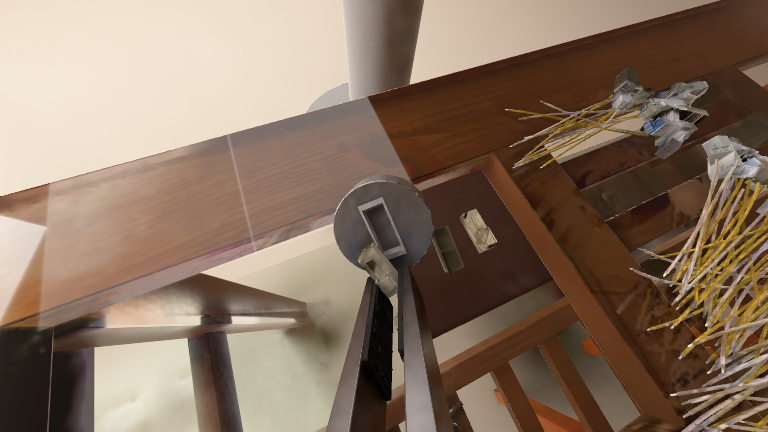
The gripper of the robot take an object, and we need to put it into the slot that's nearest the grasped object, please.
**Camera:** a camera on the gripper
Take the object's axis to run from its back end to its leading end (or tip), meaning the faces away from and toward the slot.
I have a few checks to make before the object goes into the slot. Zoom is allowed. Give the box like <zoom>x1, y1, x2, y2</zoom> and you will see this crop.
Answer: <zoom>300, 150, 490, 340</zoom>
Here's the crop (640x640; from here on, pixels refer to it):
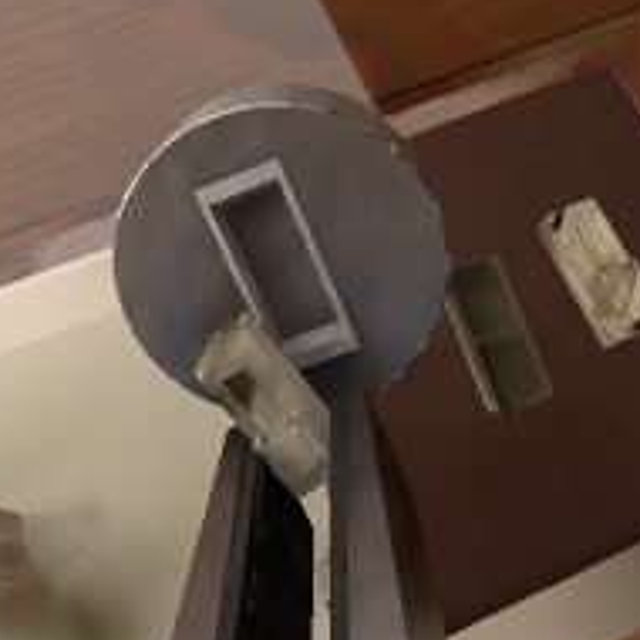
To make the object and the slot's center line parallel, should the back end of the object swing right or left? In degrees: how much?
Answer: Right, 3 deg
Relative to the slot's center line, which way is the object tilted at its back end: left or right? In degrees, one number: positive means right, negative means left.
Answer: -3
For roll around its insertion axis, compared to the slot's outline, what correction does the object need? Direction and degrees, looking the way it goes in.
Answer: Clockwise 16°
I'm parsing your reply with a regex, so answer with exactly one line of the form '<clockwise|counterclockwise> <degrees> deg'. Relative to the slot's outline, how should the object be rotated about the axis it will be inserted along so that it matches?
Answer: clockwise 16 deg
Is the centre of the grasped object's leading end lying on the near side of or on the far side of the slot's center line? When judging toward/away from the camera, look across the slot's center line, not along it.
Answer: Far side
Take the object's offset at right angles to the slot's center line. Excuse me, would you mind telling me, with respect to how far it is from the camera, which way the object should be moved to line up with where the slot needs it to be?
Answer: Nearer the camera
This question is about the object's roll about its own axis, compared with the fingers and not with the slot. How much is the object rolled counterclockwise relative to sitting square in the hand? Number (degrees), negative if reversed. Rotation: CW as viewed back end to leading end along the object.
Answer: 16
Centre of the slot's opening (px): [278, 271]
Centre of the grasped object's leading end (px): [276, 393]
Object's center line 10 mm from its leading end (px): [269, 422]
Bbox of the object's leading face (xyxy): [196, 308, 355, 474]
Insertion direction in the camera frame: [0.06, -0.31, 0.95]
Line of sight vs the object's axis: 26 deg
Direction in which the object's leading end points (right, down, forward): [0.09, -0.23, 0.97]
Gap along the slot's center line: 6.5 mm
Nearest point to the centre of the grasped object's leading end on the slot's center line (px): [276, 287]
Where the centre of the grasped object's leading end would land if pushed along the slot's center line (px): [278, 374]
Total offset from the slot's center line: 18.6 mm
